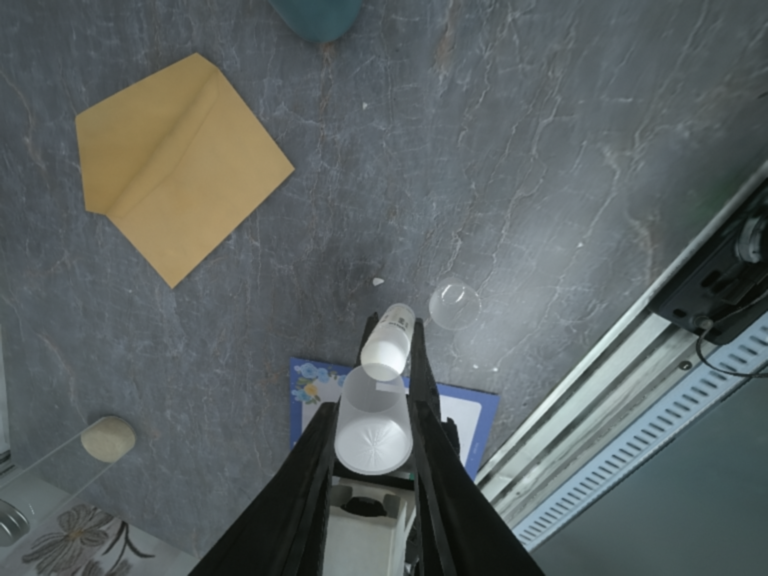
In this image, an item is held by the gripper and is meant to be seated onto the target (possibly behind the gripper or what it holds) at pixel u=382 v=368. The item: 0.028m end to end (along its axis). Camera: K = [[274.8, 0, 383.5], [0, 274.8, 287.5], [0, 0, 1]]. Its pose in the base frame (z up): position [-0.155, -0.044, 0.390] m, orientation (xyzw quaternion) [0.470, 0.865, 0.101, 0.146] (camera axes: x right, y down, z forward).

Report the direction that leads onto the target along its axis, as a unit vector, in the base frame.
[0.00, 0.00, -1.00]
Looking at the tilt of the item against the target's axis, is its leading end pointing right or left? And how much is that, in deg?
Left, 11 degrees
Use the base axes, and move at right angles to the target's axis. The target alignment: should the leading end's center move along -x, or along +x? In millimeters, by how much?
+x, 4.7 mm
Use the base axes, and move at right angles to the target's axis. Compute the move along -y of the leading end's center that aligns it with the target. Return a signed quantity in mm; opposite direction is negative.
-2.7
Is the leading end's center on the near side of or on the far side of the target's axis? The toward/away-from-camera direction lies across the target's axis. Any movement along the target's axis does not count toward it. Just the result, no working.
Near side
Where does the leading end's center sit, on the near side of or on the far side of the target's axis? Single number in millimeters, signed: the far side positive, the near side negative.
-5.3
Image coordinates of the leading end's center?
(373, 389)
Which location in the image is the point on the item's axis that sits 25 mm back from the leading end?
(373, 440)
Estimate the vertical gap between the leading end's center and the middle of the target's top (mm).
22.8 mm
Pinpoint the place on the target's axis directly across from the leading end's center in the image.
(373, 399)
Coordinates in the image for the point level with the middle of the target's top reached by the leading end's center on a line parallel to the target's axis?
(382, 358)
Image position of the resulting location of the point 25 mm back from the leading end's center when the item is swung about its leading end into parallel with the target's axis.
(358, 439)
